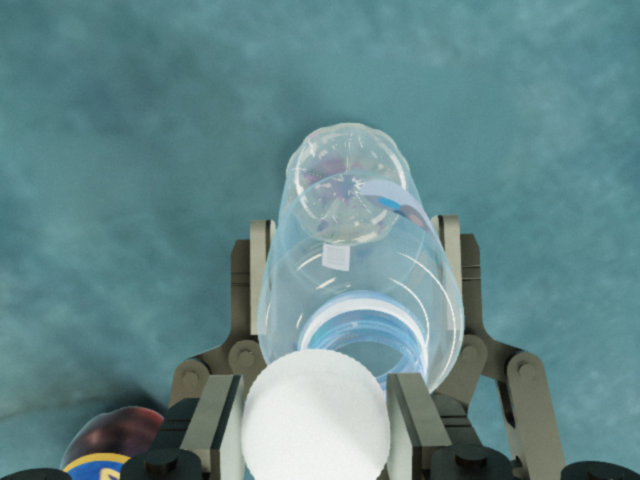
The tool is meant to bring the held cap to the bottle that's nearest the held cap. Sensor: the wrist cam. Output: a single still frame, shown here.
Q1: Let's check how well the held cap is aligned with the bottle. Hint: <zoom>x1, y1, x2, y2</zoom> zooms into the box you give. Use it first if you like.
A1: <zoom>100, 140, 440, 480</zoom>
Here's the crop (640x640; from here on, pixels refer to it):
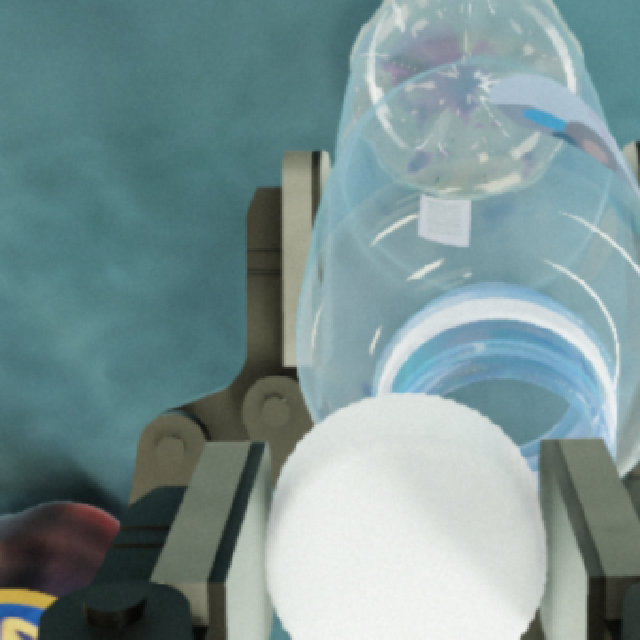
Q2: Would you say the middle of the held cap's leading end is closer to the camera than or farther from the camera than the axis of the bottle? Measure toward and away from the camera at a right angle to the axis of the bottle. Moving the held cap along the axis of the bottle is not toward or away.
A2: farther
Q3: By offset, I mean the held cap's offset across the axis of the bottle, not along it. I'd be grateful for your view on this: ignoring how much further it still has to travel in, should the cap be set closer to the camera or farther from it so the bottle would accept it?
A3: closer
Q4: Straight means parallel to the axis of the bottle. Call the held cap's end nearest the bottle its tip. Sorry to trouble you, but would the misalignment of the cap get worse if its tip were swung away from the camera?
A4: Yes
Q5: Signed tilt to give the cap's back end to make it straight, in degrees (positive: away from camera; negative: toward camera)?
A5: +8°
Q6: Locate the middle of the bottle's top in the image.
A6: (500, 467)
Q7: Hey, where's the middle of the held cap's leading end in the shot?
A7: (406, 519)
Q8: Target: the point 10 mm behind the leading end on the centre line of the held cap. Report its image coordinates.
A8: (406, 560)
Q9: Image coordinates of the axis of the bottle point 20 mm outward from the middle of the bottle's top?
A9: (509, 565)
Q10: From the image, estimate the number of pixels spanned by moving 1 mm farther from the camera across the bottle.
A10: 7.1
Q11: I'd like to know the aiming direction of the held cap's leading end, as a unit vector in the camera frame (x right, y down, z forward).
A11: [0.00, -0.21, 0.98]
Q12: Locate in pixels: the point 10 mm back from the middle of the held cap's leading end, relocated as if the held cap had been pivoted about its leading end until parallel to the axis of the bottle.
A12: (404, 571)
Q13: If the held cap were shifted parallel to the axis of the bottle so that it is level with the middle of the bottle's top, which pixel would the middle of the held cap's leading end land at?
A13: (407, 479)
